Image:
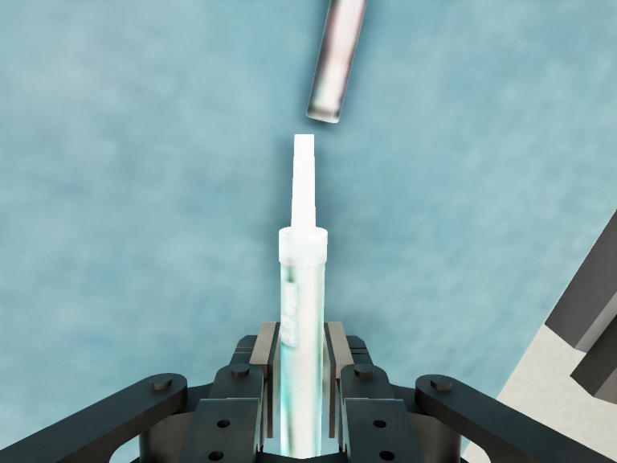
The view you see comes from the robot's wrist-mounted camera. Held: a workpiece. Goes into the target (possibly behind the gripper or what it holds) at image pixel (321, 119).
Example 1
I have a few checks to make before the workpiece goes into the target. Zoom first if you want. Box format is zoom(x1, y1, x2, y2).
zoom(240, 90, 370, 220)
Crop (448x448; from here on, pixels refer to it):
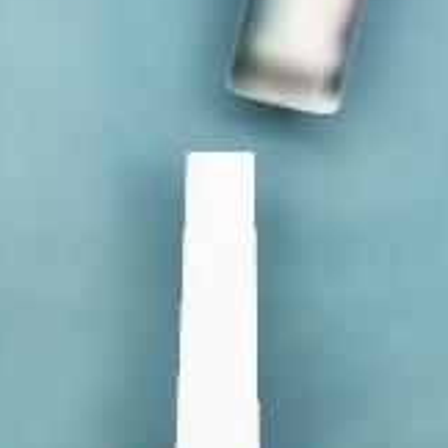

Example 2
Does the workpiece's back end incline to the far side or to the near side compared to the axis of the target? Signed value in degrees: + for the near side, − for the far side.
+8

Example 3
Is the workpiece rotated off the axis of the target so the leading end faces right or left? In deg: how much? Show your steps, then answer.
Leading end at (220, 153)
20 mm back along its center line: (218, 371)
If it were straight, that would be at (175, 360)
The difference has a component of 43.7 px right
At about 10.55 px/mm, that's 43.7 / 10.55 = 4.1 mm
Its back end leans asin(4.1 / 20) = 12° that way, so its leading end points left
Answer: left, 12°
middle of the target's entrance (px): (280, 101)
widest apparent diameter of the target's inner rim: 97 px
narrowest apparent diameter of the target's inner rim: 8 px
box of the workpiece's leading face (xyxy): [187, 152, 253, 153]
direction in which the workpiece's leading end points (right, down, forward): [0.01, -0.98, -0.21]
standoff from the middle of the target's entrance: 5.0 mm
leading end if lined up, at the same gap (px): (268, 153)
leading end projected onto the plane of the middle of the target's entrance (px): (232, 97)
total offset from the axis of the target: 9.8 mm
